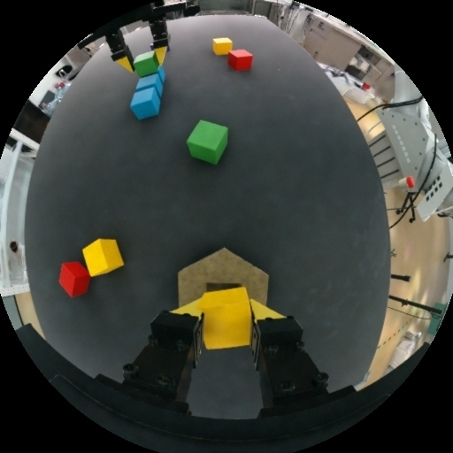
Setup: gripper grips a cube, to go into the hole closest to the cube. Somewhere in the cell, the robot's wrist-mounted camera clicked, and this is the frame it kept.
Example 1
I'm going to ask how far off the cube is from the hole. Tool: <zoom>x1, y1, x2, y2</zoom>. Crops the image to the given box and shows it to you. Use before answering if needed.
<zoom>160, 240, 260, 340</zoom>
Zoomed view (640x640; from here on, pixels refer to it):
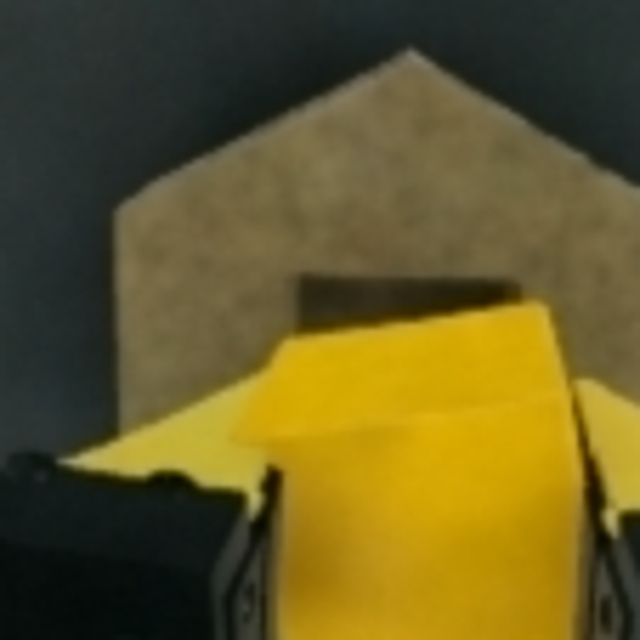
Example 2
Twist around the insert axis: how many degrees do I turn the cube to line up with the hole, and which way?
12°, clockwise
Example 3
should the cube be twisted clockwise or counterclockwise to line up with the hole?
clockwise
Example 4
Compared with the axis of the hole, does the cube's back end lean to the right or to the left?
left
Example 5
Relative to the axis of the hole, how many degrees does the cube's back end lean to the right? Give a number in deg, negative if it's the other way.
-4
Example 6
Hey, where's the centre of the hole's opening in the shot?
(400,387)
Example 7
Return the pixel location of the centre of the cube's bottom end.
(434,439)
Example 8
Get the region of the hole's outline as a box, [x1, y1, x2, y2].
[283, 272, 523, 489]
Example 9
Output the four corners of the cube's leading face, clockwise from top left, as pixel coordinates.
(281,337), (544,298), (581,527), (332,561)
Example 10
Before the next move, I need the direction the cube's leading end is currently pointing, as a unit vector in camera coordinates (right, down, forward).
[0.04, 0.10, 0.99]
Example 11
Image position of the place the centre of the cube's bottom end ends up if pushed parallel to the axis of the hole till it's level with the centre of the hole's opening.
(429,383)
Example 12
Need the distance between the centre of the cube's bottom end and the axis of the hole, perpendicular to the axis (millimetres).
4
